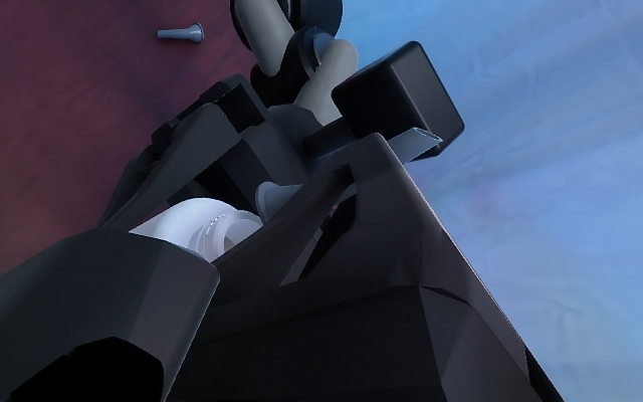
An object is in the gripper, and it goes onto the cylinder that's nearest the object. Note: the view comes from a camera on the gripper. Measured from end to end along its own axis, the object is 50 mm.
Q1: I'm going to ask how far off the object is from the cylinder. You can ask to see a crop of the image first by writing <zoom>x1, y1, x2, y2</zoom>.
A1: <zoom>110, 12, 500, 402</zoom>
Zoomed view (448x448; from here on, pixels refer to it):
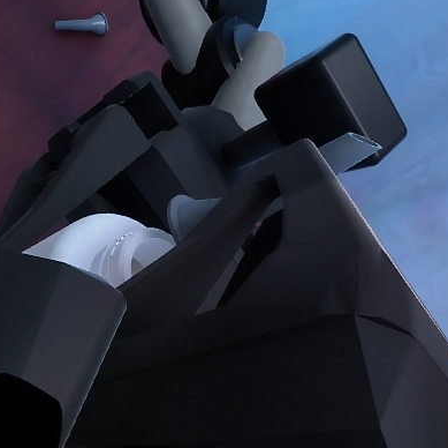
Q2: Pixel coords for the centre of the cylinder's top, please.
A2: (162, 274)
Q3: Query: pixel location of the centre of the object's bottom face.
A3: (196, 236)
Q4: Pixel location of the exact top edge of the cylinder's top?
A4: (142, 227)
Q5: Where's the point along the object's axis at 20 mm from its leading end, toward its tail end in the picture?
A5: (262, 198)
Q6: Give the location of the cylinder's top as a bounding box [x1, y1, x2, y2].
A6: [120, 226, 198, 324]
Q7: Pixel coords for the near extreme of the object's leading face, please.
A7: (175, 242)
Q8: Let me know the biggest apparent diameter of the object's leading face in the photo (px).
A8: 89
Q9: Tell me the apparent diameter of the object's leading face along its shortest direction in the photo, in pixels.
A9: 40
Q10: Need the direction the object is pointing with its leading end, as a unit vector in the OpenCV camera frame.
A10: [-0.81, 0.46, 0.36]
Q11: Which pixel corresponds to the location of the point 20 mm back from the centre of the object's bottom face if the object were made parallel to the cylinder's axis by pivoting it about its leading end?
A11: (257, 209)
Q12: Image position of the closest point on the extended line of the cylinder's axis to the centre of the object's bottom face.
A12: (185, 264)
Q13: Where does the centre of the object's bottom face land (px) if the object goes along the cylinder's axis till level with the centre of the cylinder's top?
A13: (174, 246)
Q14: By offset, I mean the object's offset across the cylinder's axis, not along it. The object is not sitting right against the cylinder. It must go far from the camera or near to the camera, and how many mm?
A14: Near to the camera, by 8 mm.
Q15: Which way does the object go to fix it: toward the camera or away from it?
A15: Toward the camera, 8 mm.
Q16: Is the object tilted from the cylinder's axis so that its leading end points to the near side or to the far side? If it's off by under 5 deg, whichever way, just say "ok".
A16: near side
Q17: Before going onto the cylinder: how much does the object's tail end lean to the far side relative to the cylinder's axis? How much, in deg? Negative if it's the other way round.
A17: 14
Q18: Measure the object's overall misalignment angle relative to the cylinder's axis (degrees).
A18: 15
